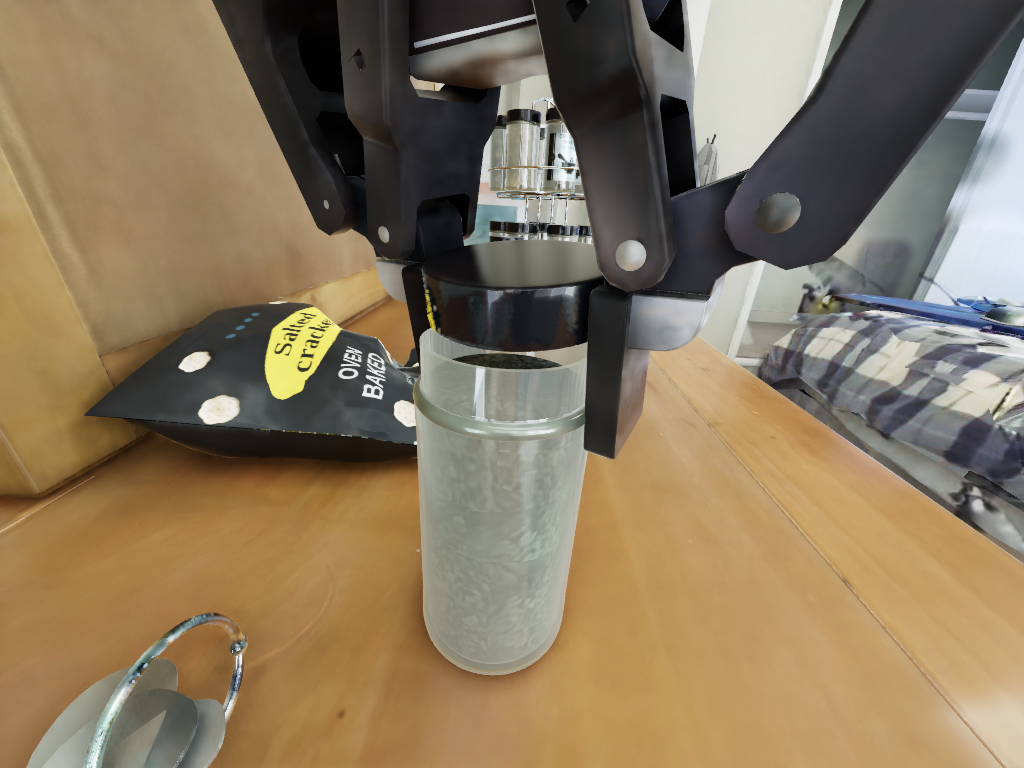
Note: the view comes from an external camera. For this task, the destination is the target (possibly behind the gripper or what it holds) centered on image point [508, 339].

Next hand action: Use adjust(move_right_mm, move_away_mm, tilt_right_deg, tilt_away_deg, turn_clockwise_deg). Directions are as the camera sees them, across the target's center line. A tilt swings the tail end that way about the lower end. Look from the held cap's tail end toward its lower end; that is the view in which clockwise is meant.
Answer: adjust(-3.1, -5.5, 5, 7, 0)
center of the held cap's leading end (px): (523, 311)
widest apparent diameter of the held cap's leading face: 191 px
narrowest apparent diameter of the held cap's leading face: 68 px
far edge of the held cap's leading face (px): (523, 284)
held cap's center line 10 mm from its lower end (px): (523, 269)
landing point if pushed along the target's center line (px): (522, 333)
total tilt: 9°
